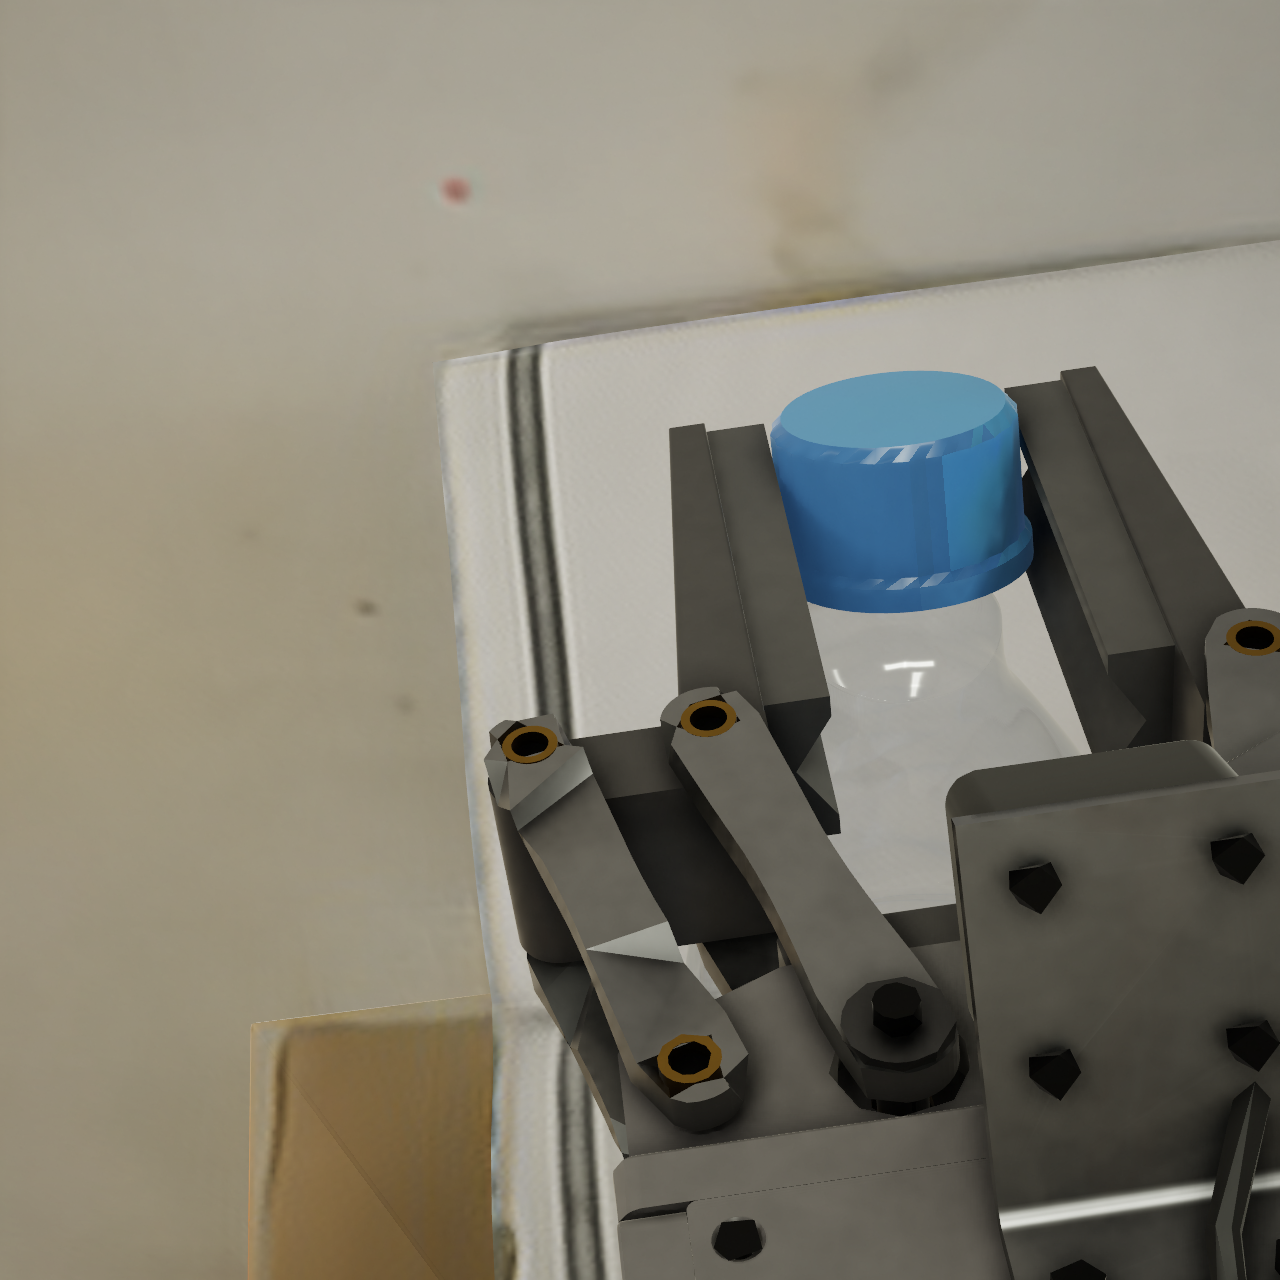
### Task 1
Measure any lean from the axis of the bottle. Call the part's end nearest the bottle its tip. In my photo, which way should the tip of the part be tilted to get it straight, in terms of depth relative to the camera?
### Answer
Away from the camera
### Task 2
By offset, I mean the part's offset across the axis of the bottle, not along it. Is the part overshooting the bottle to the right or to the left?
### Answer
right
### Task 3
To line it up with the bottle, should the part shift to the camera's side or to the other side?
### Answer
the camera's side
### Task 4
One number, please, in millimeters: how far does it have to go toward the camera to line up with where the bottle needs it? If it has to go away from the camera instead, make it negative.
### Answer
+4.8 mm
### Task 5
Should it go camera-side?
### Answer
Yes.
